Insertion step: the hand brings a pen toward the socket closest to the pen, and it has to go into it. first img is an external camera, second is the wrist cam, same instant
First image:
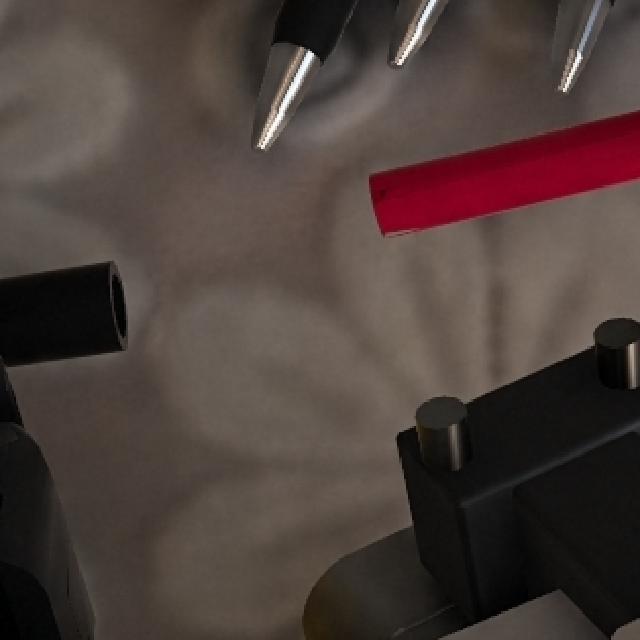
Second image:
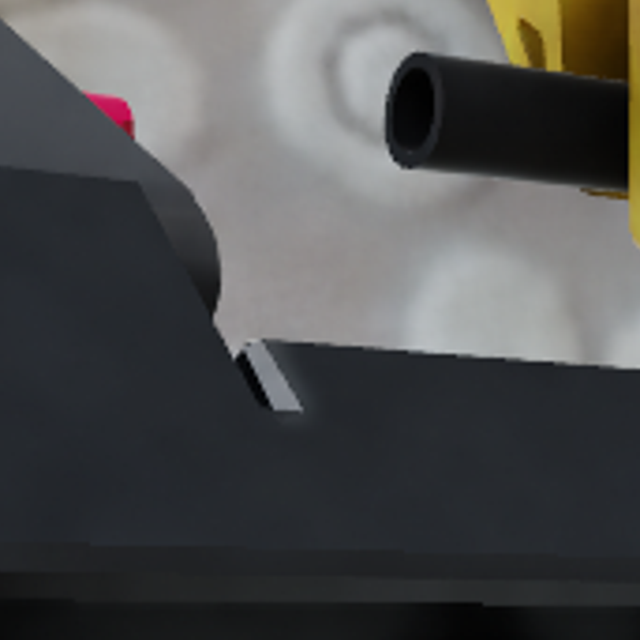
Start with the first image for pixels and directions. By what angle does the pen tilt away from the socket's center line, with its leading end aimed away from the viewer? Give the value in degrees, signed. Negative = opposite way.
+7

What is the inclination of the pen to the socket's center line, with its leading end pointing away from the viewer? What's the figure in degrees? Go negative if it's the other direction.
+7

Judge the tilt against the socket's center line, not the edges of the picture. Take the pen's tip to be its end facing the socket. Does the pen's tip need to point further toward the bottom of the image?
No

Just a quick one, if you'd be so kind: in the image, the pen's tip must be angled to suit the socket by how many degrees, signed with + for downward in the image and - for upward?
-4°

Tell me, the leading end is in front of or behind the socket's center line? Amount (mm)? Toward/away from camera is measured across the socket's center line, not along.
behind, 0.7 mm
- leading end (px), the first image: (378, 206)
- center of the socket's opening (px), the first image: (119, 306)
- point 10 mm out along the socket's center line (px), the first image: (207, 293)
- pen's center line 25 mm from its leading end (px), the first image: (594, 156)
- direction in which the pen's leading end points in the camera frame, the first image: [-0.97, 0.22, 0.12]
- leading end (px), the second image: (111, 142)
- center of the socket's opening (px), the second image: (412, 109)
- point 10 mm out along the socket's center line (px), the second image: (314, 97)
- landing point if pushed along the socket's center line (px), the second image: (425, 179)
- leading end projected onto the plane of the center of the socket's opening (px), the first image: (111, 247)
